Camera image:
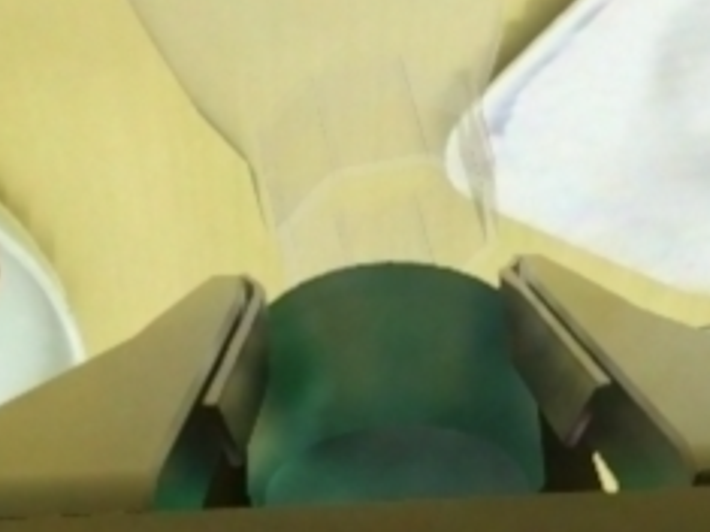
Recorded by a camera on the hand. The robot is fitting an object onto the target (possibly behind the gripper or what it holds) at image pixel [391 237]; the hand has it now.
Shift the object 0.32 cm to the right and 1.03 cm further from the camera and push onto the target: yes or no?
No. That move goes the wrong way. Tilt the object's rear end 9° to the right and 2° further from the camera, pivoting on its leading end. Move the object 0.32 cm to the right and 1.03 cm nearer to the camera. Then guide it straight on.

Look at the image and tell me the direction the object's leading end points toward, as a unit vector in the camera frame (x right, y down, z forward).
[-0.05, -0.81, 0.59]

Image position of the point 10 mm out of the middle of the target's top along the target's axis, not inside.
(410, 309)

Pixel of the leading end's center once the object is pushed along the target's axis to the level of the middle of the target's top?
(377, 304)
